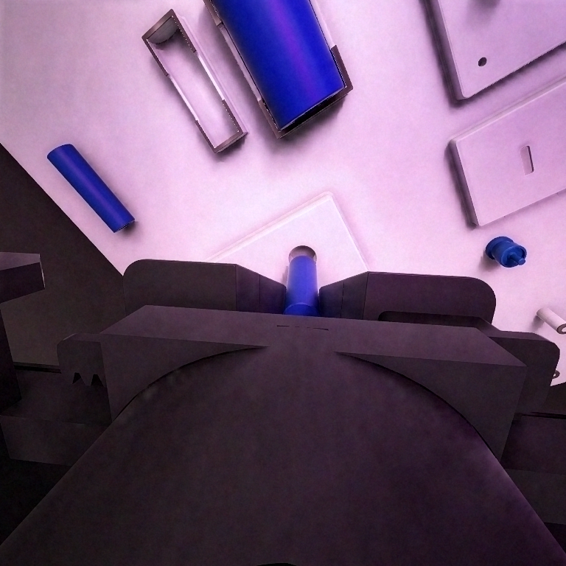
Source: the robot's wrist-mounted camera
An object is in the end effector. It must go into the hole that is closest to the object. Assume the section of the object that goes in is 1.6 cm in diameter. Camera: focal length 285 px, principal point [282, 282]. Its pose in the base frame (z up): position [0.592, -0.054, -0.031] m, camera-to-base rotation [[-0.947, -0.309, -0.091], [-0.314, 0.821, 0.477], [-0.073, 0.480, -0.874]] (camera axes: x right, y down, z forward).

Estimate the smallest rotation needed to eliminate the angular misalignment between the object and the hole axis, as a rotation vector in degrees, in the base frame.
[1, 0, 0]

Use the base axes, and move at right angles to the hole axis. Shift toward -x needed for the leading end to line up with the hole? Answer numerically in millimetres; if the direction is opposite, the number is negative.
-1

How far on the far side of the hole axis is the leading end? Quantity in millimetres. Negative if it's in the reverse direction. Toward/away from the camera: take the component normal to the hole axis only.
2

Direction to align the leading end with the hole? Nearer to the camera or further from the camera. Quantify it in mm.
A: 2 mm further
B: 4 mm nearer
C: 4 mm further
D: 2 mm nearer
D

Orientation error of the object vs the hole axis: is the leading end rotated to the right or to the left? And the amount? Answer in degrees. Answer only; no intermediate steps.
0°

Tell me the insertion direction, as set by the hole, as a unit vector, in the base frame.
[0.00, 0.00, -1.00]

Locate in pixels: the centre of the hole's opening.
[302, 258]

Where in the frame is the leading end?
[302, 267]

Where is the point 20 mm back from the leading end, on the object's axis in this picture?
[302, 284]

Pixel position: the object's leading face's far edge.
[302, 279]

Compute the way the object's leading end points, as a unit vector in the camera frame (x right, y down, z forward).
[0.07, -0.49, 0.87]

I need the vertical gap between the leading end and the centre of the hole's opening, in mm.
8

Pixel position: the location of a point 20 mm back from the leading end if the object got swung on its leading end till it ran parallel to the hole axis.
[302, 284]

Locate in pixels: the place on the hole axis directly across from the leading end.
[302, 264]

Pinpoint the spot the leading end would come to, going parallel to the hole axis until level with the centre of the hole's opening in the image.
[302, 261]
